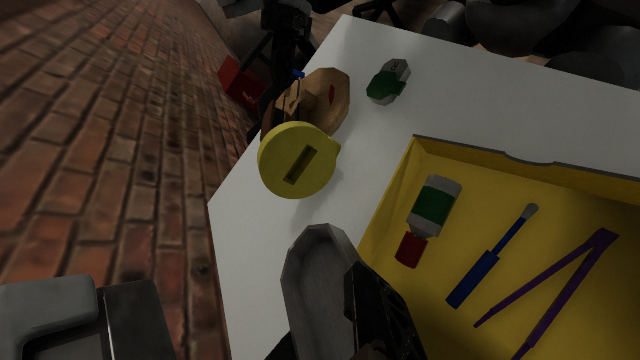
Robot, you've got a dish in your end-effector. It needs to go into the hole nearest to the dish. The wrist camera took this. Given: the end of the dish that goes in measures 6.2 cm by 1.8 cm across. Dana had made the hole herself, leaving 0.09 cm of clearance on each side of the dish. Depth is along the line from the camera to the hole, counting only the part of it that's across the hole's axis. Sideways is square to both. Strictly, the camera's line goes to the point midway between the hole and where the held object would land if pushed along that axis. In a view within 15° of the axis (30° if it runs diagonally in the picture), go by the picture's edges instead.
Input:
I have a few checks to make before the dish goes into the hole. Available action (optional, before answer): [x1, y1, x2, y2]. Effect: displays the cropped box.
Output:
[190, 20, 530, 360]
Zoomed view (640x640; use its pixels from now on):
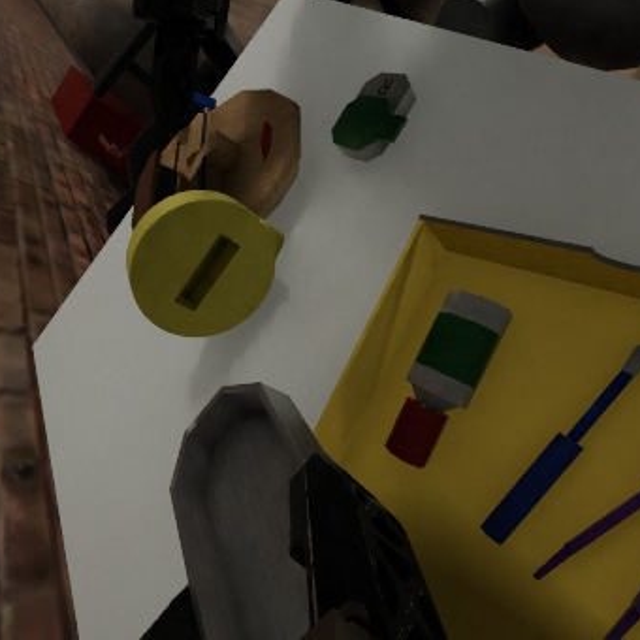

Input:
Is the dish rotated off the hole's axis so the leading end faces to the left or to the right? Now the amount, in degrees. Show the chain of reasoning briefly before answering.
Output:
Leading end at (218, 415)
50 mm back along its center line: (256, 513)
If it were straight, that would be at (258, 512)
The difference has a component of 2.1 px to the left
At about 2.89 px/mm, that's 2.1 / 2.89 = 0.7 mm
Its rear end leans asin(0.7 / 50) = 1° that way, so its leading end points to the right
=> 1° right

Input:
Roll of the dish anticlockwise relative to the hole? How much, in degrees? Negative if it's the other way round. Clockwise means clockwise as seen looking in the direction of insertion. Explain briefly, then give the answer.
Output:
Across its leading end, its midline runs from (197, 439) to (238, 390)
Matched to the hole, that would run from (198, 439) to (238, 389)
So it's rolled about 2° clockwise
=> -2

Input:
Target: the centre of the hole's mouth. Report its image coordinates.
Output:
(207, 273)

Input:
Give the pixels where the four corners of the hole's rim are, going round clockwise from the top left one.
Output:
(220, 233), (240, 246), (194, 311), (173, 301)

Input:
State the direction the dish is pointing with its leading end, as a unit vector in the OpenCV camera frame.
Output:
[-0.32, -0.46, 0.83]

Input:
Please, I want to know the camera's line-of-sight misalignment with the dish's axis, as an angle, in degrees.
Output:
46

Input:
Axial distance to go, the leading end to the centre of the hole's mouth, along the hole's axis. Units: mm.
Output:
Can't tell exactly at this size: about 122 to 155 mm. A closer look would settle it.

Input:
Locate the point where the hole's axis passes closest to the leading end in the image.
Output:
(287, 396)

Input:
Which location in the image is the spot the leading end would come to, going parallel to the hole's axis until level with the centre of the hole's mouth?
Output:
(162, 281)
